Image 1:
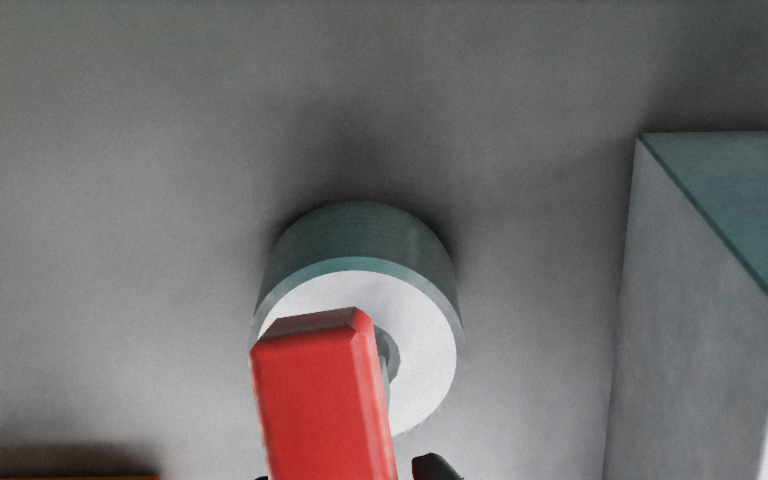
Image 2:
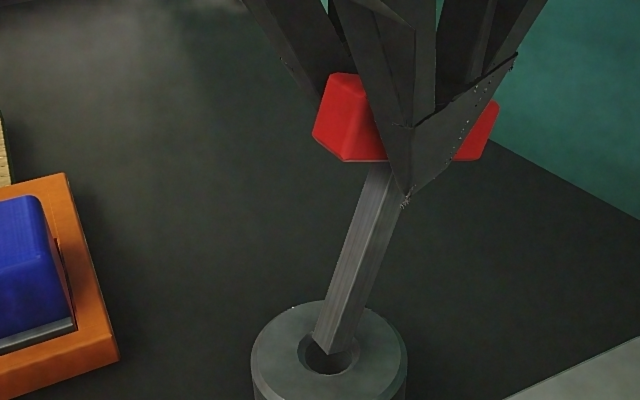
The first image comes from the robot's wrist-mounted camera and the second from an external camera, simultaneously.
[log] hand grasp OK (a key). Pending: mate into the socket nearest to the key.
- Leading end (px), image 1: [367, 377]
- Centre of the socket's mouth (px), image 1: [356, 359]
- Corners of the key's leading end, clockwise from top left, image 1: [344, 360], [384, 354], [391, 394], [350, 400]
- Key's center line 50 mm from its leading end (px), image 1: [350, 461]
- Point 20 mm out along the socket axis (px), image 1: [353, 419]
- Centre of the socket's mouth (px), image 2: [328, 350]
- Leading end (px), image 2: [329, 344]
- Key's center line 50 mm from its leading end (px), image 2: [388, 181]
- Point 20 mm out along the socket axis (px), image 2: [327, 298]
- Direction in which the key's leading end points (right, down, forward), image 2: [-0.27, 0.87, 0.41]
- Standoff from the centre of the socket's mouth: 0.0052 m
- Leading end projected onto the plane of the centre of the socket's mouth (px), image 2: [330, 357]
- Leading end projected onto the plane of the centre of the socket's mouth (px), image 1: [367, 362]
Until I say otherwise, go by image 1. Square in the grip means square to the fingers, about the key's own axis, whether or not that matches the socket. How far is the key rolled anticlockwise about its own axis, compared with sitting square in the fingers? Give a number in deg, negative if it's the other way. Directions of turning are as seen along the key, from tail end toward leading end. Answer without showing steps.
0
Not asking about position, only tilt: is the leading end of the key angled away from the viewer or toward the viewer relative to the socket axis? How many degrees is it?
Away, 20°
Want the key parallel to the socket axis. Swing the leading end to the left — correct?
Yes
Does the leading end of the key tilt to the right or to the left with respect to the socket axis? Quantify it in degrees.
Right, 3°
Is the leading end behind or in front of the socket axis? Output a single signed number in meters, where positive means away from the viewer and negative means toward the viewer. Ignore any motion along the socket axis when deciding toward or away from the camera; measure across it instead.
0.0006
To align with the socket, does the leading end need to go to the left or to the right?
Left
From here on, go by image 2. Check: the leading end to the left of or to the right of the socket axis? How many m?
Right, 0.0003 m
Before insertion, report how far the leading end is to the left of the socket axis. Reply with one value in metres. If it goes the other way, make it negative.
-0.0003
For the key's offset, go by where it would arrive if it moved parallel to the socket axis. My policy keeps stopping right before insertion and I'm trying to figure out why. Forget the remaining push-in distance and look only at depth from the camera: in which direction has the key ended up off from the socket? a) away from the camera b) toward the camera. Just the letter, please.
b
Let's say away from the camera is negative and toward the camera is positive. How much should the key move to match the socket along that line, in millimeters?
-2.4 mm
